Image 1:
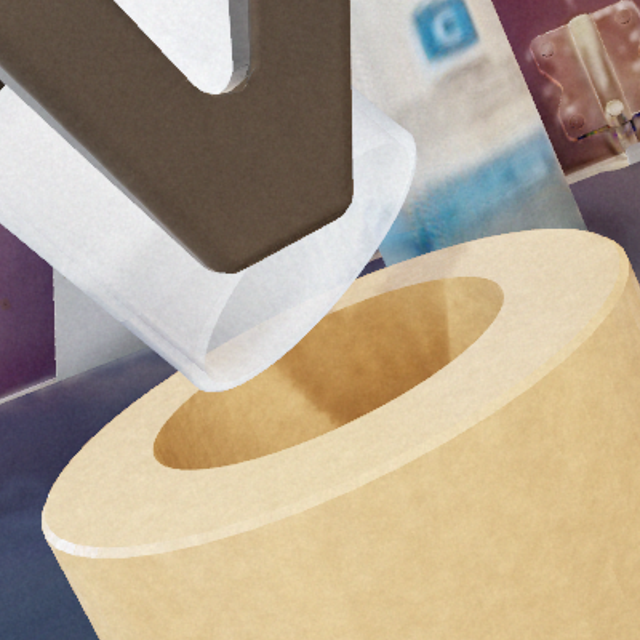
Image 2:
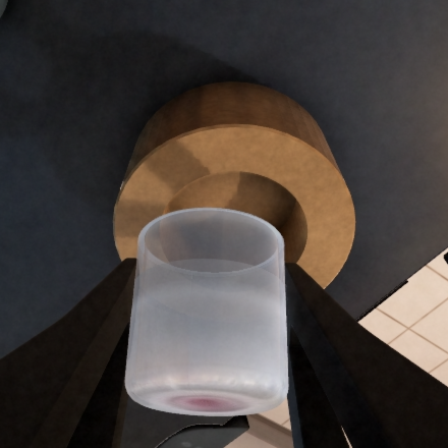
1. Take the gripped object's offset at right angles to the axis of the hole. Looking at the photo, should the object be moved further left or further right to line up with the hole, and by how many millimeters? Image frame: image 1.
Further left, 3 mm
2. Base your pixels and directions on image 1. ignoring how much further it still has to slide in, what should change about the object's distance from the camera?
make it closer
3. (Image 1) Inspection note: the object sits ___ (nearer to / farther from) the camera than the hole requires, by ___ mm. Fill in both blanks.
Farther from, 7 mm
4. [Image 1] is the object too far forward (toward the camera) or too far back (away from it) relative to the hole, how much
too far back, 7 mm
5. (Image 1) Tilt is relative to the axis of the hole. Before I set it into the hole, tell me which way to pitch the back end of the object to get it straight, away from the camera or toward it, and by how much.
Away from the camera by 7.6°
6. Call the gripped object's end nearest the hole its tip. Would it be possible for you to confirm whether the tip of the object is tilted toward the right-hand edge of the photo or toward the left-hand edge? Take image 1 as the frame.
It is tilted toward the right-hand edge.
